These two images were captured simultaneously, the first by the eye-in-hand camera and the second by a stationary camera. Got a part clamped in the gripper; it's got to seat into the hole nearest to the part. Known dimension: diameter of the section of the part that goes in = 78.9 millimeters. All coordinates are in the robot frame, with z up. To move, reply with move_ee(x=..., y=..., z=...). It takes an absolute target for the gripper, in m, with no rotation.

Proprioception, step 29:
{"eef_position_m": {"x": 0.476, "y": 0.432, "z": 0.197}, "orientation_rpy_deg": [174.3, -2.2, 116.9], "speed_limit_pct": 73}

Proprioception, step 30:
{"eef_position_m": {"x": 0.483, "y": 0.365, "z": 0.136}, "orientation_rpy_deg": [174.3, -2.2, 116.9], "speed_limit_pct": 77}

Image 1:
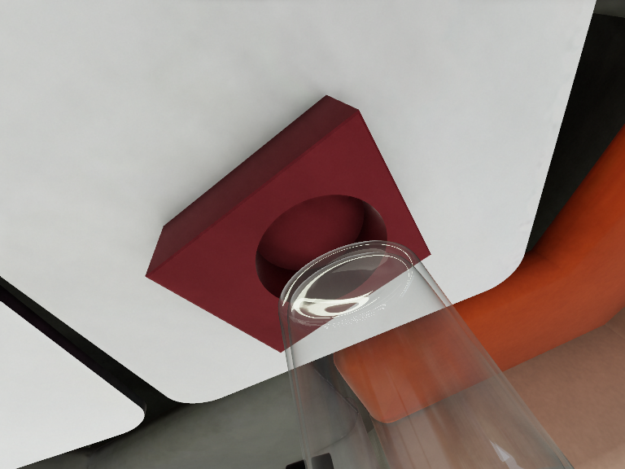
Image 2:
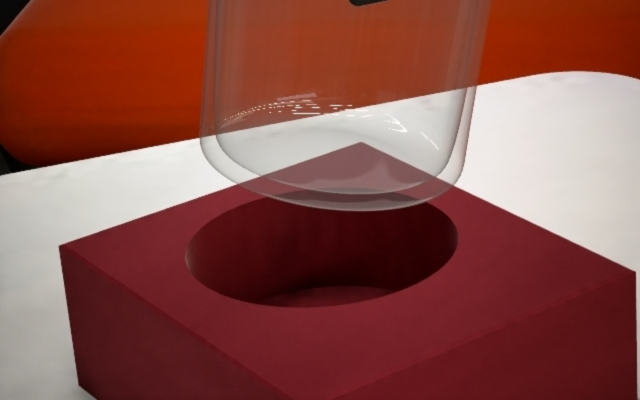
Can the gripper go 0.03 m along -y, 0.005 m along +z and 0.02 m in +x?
move_ee(x=0.503, y=0.335, z=0.141)
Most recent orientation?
[174.3, -2.2, 116.9]
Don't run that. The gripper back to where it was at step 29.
move_ee(x=0.476, y=0.432, z=0.197)
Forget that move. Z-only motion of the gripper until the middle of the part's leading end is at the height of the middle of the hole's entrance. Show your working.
Now at {"x": 0.483, "y": 0.365, "z": 0.136}
Move by {"x": 0.000, "y": 0.000, "z": -0.023}
x: 0.483 + 0.000 = 0.483
y: 0.365 + 0.000 = 0.365
z: 0.136 - 0.023 = 0.113
Answer: move_ee(x=0.483, y=0.365, z=0.113)
